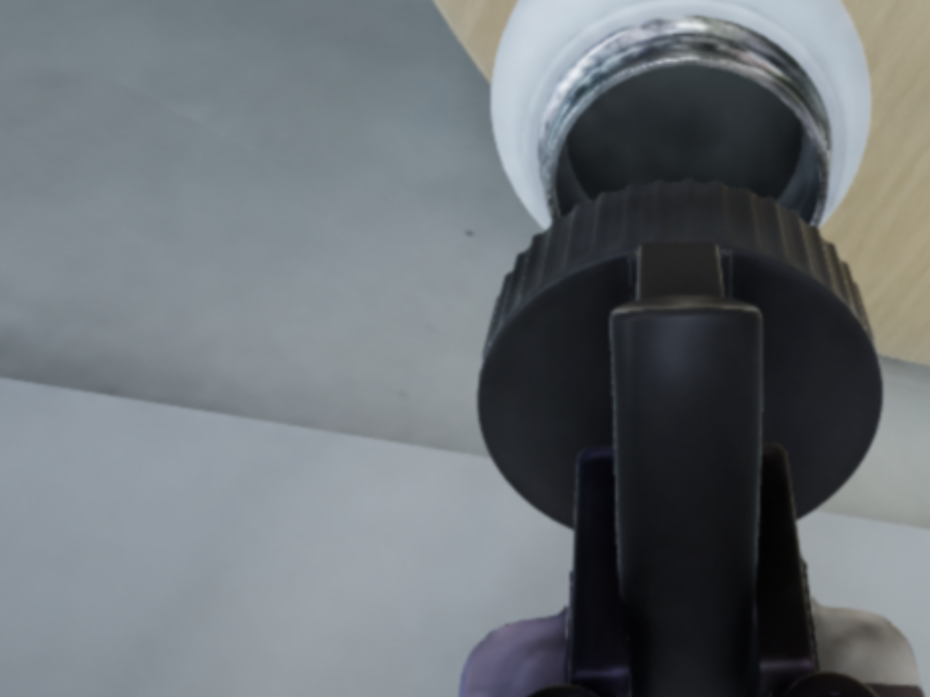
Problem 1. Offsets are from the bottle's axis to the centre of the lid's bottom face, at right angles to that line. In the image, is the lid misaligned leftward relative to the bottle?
Yes
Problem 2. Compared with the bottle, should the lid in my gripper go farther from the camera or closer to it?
It should go closer to the camera.
